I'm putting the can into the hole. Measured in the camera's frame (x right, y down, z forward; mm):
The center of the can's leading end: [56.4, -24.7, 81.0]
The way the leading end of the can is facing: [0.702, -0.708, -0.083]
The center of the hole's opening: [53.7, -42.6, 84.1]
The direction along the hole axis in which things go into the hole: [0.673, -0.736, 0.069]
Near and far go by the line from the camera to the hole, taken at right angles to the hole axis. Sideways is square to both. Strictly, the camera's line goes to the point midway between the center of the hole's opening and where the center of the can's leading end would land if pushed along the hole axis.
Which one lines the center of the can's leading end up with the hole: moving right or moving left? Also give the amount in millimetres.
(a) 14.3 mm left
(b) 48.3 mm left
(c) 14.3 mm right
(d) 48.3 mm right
a
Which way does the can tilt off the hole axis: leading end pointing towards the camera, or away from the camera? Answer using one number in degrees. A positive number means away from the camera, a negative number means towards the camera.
-8.0
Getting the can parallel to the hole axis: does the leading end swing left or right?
Left
